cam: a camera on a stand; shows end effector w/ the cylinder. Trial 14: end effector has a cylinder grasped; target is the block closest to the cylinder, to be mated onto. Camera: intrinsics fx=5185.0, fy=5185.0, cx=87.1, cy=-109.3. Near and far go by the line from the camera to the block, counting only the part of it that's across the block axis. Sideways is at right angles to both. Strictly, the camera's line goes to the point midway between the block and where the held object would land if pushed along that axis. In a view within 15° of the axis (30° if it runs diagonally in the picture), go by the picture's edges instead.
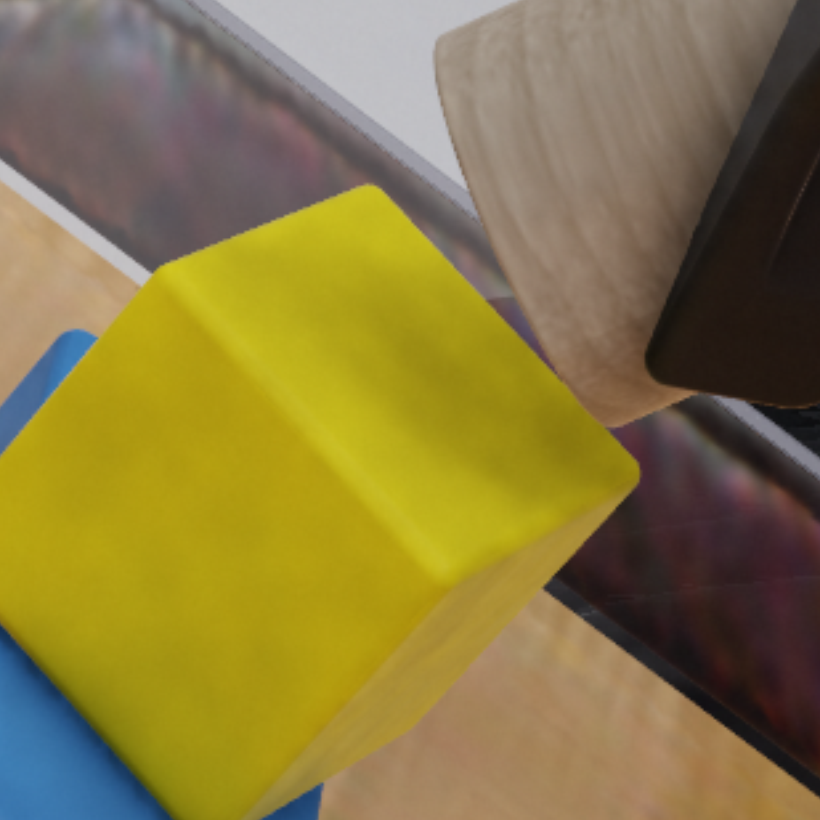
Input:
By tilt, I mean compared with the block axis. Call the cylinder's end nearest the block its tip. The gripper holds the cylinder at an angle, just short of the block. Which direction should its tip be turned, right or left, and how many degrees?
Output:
Right, 25 degrees
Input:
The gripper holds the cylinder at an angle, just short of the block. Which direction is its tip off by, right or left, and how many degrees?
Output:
Left, 25 degrees
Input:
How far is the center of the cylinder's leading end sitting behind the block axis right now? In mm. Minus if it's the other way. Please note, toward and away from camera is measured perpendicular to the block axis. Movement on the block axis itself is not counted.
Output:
1
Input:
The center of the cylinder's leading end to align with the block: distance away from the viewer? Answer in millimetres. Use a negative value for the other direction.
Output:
-1
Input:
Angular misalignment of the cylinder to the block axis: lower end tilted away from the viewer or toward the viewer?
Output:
toward
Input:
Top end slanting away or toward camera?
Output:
away
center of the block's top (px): (413, 367)
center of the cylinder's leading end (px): (525, 231)
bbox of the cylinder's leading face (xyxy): [430, 35, 617, 430]
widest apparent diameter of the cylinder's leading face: 430 px
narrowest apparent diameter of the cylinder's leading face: 74 px
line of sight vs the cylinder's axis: 80°
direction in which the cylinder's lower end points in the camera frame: [-0.89, 0.41, 0.22]
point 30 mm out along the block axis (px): (662, 83)
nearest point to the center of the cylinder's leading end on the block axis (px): (526, 238)
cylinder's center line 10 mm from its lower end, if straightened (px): (609, 136)
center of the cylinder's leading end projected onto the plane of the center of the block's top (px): (411, 360)
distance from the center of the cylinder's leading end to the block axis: 1 mm
